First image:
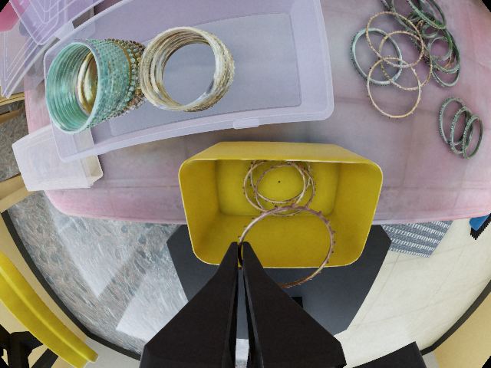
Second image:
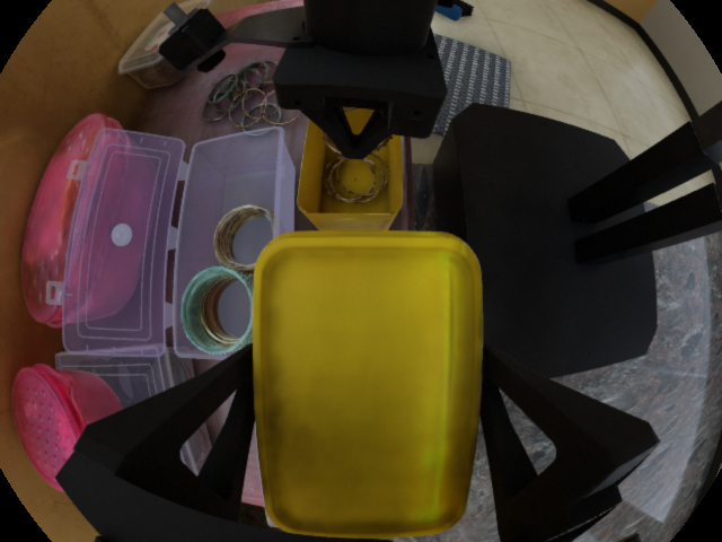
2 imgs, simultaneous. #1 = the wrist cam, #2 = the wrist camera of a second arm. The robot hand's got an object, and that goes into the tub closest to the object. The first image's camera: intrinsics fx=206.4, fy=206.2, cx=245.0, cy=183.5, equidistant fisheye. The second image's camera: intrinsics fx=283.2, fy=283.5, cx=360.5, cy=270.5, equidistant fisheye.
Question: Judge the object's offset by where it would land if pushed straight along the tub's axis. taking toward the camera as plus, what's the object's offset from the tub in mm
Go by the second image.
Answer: -1.8 mm
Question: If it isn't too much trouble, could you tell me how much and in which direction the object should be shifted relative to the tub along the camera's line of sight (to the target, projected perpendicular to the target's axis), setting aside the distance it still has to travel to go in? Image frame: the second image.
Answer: 1.8 mm toward the camera
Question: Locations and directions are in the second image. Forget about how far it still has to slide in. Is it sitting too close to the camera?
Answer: No
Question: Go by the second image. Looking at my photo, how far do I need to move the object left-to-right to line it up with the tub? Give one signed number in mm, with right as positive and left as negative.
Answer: -5.8 mm
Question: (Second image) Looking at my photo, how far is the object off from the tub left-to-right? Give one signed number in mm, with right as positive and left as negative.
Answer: +5.8 mm
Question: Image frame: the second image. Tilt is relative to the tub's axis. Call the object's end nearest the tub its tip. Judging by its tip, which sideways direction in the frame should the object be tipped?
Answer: Left
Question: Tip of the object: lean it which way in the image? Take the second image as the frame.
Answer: Left
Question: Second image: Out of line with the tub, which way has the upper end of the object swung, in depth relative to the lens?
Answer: Away from the lens
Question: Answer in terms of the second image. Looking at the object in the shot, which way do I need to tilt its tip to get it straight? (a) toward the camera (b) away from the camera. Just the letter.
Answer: b
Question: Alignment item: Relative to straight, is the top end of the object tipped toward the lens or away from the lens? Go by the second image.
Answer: The top end is tipped 7.6° away from the lens.
